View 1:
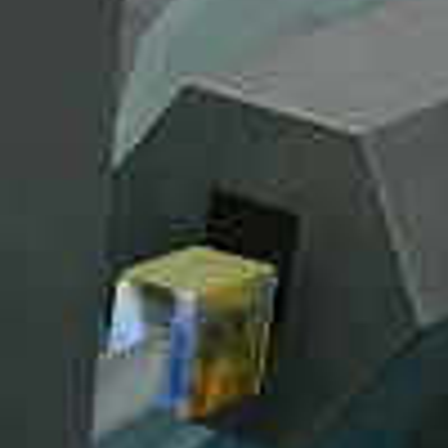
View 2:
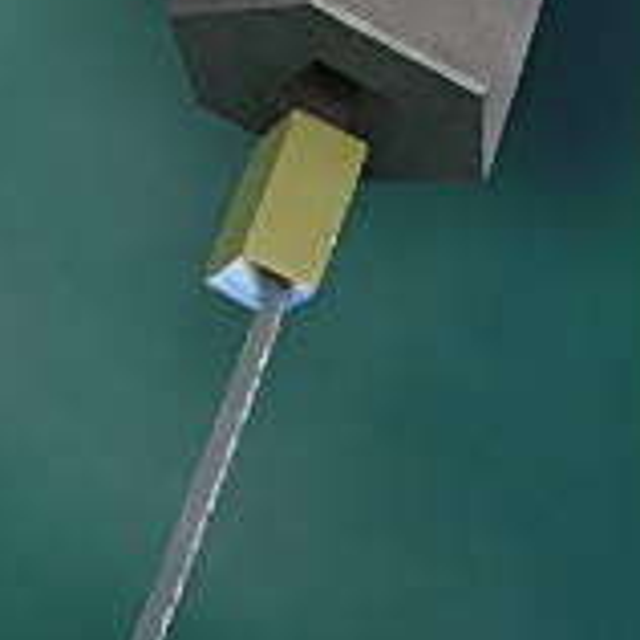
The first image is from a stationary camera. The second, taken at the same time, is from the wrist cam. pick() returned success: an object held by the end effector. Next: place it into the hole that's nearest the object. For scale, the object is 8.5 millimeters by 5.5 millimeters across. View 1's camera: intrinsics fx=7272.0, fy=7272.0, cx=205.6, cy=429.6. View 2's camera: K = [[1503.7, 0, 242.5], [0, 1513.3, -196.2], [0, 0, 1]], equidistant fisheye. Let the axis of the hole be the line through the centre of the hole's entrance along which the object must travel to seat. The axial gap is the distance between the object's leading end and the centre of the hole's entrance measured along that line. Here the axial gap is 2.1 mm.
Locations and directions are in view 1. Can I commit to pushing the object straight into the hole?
Not yet. Shift the object 2 mm toward the top of the picture and 1 mm nearer to the camera. Then slide it straight in.
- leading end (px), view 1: [231, 318]
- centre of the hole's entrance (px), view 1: [244, 271]
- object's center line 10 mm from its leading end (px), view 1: [160, 343]
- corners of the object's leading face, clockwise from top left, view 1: [203, 242], [281, 263], [260, 393], [183, 372]
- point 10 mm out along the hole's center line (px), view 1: [171, 301]
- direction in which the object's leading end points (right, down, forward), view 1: [0.44, -0.17, 0.88]
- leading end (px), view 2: [312, 142]
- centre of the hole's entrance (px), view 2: [328, 101]
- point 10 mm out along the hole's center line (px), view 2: [277, 231]
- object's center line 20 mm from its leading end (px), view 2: [210, 407]
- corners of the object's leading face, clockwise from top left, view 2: [255, 144], [299, 103], [372, 140], [323, 177]
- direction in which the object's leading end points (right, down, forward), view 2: [0.34, -0.73, 0.60]
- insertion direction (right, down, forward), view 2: [0.36, -0.75, 0.56]
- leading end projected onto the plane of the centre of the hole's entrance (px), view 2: [322, 116]
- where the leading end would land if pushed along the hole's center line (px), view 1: [246, 312]
